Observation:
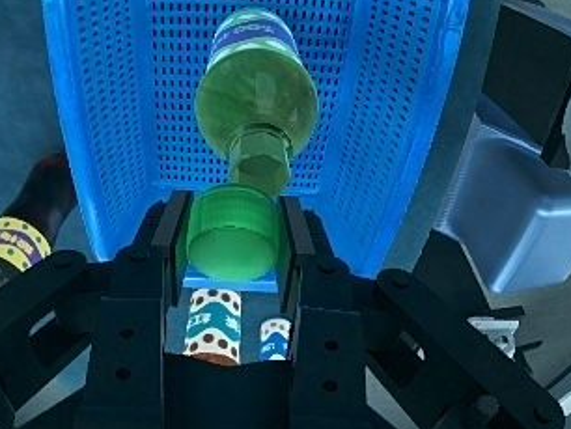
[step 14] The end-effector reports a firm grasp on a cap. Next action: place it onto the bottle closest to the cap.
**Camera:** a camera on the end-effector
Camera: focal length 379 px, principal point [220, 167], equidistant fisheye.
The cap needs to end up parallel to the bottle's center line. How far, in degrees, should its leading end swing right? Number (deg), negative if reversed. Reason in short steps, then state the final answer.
Leading end at [234, 216]
10 mm back along its center line: [233, 237]
If it were straight, that would be at [233, 236]
The difference has a component of 0.4 px left
At about 3.06 px/mm, that's 0.4 / 3.06 = 0.1 mm
Its rear end leans asin(0.1 / 10) = 1° that way, so its leading end points right
Final answer: -1
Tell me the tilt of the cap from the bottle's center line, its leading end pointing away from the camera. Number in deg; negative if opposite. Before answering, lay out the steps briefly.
Leading end at [234, 216]
10 mm back along its center line: [233, 237]
If it were straight, that would be at [233, 236]
The difference has a component of 1.2 px away from the camera
At about 2.14 px/mm, that's 1.2 / 2.14 = 0.6 mm
Its rear end leans asin(0.6 / 10) = 3° that way, so its leading end points toward the camera
Final answer: -3
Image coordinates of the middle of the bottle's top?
[260, 177]
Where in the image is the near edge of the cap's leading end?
[233, 182]
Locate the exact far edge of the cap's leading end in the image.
[235, 244]
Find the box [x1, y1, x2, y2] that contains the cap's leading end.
[190, 182, 278, 244]
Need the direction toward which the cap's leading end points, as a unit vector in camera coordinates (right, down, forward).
[0.07, -0.62, 0.78]
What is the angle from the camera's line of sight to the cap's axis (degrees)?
46
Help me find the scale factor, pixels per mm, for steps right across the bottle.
2.5
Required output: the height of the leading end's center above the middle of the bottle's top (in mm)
24.0
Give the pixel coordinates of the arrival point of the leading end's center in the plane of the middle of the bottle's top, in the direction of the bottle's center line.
[236, 175]
